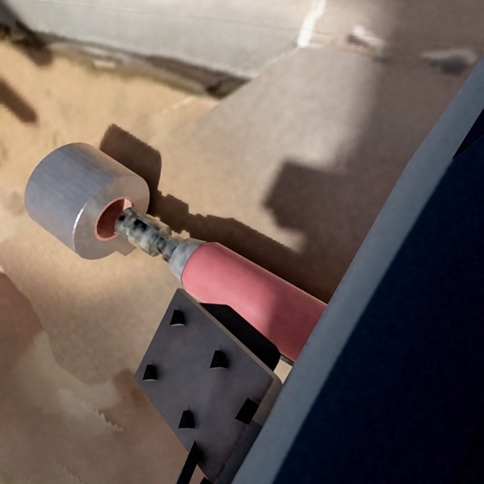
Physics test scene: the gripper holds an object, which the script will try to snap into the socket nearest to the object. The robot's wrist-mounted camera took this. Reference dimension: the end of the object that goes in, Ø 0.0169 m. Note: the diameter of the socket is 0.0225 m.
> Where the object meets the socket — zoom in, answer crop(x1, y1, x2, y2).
crop(40, 130, 210, 300)
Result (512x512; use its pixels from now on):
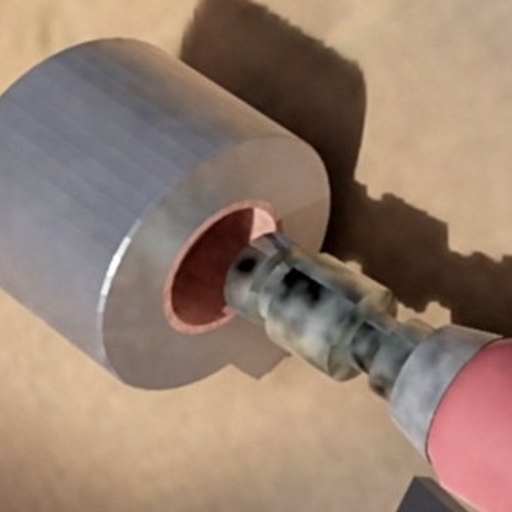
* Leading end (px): [253, 269]
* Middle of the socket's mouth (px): [225, 267]
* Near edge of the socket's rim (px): [191, 244]
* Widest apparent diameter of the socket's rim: 138 px
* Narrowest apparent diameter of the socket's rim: 77 px
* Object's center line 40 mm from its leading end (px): [441, 383]
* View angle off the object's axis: 56 deg
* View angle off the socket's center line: 57 deg
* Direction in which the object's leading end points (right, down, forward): [-0.83, -0.47, 0.30]
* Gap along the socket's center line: 2 mm
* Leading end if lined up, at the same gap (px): [233, 273]
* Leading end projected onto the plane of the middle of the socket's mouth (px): [245, 263]
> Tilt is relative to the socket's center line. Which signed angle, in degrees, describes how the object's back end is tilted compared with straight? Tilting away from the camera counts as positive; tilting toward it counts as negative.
-2°
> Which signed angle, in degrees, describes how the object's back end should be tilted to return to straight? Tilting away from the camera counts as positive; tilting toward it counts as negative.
+2°
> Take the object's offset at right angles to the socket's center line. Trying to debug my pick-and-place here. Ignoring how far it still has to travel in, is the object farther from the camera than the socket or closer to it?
Farther
